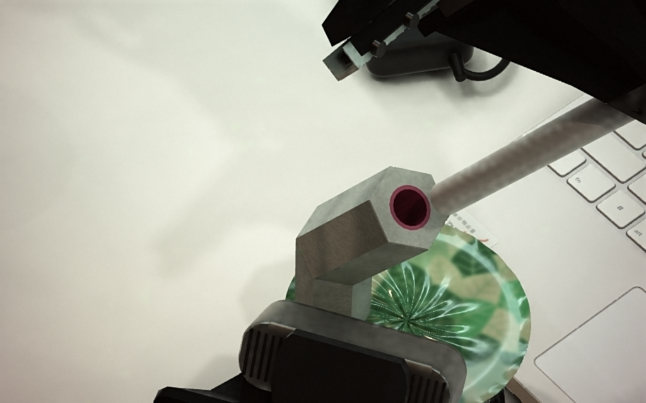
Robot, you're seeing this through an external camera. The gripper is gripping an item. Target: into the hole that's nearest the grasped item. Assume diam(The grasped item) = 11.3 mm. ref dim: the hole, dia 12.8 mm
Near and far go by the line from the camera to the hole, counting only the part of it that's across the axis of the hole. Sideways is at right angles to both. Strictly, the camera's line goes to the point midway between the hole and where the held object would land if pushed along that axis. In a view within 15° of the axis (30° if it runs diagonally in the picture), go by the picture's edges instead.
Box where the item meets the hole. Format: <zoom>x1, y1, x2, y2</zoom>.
<zoom>350, 70, 550, 270</zoom>
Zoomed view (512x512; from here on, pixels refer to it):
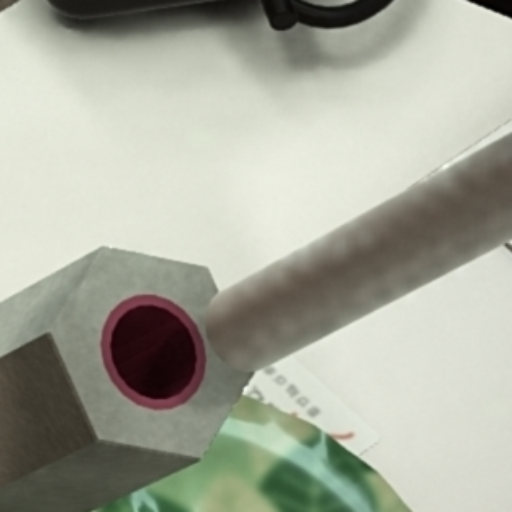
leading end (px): (243, 329)
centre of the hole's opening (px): (153, 352)
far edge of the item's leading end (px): (276, 312)
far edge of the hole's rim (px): (190, 333)
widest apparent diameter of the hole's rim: 98 px
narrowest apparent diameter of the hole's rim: 82 px
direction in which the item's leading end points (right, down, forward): [-0.45, 0.27, 0.85]
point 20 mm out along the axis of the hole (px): (227, 314)
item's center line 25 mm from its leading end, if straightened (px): (342, 279)

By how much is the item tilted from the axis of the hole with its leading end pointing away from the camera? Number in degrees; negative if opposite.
-1

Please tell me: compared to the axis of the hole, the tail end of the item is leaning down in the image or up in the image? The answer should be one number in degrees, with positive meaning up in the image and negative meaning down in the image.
1

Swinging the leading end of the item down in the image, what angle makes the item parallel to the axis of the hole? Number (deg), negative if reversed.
-1

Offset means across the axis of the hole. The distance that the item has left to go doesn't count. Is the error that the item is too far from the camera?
No

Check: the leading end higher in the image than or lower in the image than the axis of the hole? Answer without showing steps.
lower

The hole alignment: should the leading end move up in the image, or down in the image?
up
